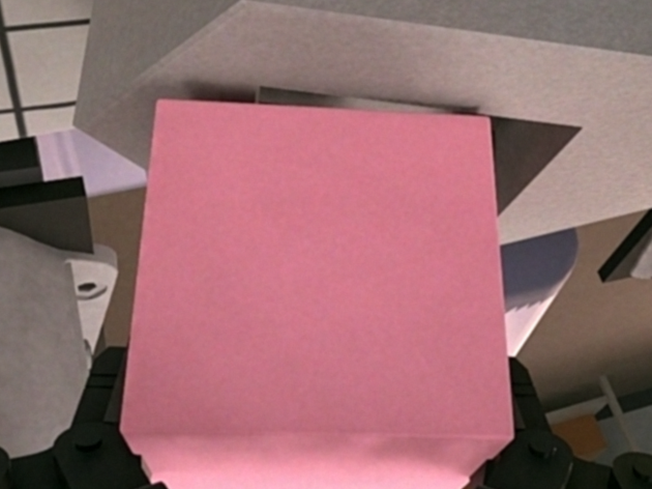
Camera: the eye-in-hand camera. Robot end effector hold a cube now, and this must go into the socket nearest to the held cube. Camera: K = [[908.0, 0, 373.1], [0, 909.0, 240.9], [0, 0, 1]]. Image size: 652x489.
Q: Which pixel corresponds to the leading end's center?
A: (317, 187)

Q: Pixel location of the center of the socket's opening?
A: (394, 165)

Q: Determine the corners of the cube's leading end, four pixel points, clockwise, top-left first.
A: (156, 96), (490, 114), (435, 253), (183, 243)

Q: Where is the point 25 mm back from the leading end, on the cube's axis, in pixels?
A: (315, 281)

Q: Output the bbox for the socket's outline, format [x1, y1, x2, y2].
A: [248, 85, 583, 222]

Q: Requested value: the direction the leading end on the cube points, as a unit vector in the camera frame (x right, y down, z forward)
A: [-0.01, -0.90, 0.43]

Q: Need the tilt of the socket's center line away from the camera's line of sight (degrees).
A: 69

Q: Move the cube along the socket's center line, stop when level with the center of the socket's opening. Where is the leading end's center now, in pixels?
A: (321, 149)

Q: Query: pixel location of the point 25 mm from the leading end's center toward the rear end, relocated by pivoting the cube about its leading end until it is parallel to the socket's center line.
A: (309, 286)

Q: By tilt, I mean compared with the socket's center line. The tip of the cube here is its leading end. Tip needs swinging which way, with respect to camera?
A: Toward the camera.

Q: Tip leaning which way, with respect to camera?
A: Away from the camera.

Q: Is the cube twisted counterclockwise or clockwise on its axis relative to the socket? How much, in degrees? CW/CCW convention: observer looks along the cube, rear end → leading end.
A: 3° counterclockwise

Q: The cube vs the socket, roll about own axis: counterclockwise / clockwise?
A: counterclockwise

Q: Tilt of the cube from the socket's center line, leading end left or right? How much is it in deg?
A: 4° left

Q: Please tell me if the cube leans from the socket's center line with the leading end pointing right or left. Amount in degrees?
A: 4° left

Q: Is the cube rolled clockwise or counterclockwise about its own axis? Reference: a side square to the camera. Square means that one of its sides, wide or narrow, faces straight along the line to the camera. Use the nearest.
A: clockwise

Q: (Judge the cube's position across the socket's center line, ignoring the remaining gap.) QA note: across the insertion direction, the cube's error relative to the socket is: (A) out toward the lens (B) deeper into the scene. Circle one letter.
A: A

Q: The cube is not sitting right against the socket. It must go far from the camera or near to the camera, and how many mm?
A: Far from the camera, by 7 mm.

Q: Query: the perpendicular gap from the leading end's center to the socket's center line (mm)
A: 20
